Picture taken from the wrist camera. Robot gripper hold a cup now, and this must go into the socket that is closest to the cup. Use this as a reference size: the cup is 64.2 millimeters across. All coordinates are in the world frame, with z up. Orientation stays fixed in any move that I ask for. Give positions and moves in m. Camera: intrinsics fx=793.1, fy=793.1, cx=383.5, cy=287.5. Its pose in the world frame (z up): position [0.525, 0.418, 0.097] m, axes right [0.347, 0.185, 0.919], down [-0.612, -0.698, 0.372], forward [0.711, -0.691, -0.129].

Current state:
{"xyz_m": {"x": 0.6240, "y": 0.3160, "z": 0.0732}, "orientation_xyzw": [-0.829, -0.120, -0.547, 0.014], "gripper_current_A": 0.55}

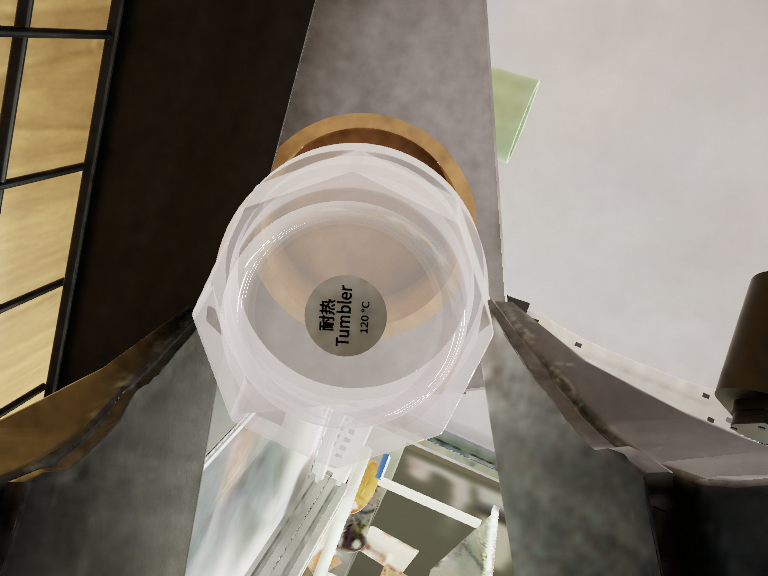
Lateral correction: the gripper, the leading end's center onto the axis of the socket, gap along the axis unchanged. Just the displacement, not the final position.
{"x": 0.0005, "y": 0.0006, "z": 0.0005}
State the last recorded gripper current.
0.55 A
